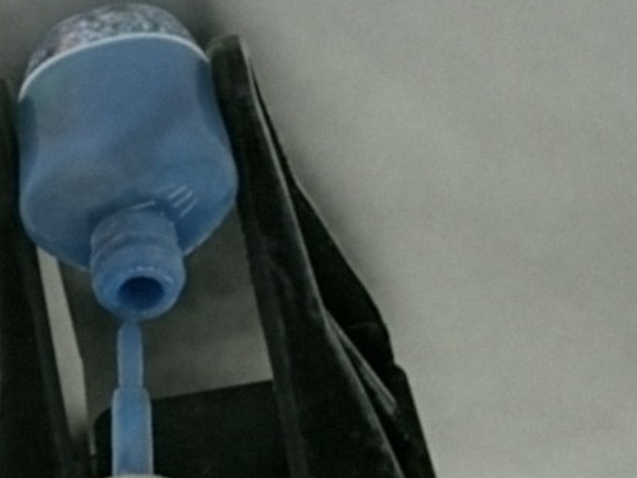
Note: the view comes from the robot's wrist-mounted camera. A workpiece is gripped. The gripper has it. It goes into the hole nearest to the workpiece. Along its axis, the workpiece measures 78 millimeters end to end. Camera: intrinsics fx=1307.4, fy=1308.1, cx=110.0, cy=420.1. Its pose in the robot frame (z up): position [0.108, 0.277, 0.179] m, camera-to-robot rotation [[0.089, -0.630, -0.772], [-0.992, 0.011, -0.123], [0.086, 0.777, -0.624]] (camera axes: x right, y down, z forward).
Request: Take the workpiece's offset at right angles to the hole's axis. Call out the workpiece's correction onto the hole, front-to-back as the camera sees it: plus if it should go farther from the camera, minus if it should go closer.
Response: -4 mm

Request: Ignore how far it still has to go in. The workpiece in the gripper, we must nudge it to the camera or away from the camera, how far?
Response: To the camera, 4 mm.

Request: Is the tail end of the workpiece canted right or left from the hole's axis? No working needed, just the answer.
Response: left

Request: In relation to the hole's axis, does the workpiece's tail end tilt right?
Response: no

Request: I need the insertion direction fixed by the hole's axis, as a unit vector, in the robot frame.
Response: [0.00, 0.00, -1.00]

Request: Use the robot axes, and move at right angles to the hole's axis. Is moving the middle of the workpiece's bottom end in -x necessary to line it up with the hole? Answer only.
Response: no

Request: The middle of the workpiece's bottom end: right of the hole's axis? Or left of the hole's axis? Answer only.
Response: left

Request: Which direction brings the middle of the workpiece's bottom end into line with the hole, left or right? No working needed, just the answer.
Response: right

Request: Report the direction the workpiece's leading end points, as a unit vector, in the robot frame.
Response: [-0.07, -0.09, -0.99]

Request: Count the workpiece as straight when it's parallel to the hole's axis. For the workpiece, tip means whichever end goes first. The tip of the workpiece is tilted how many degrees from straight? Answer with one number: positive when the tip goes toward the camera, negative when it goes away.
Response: -5°

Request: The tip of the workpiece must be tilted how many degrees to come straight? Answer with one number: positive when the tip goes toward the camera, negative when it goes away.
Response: +5°

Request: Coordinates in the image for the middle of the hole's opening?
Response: (140, 293)

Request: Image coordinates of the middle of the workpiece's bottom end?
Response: (129, 324)

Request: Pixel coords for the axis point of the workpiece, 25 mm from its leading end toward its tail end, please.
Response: (132, 460)

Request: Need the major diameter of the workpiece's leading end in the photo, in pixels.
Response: 20 px

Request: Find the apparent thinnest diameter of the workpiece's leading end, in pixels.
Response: 15 px

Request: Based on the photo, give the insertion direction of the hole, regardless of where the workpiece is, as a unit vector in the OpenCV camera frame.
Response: [-0.09, -0.78, 0.62]

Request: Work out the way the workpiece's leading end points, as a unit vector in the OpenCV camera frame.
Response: [-0.01, -0.73, 0.68]

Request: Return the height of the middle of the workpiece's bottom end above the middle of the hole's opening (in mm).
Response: 2 mm

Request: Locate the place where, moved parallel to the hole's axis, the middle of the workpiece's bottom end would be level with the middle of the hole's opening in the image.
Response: (128, 316)

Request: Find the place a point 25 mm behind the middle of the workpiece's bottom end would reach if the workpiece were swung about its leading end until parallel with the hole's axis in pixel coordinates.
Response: (148, 469)

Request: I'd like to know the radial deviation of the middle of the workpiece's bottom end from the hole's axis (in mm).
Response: 5 mm
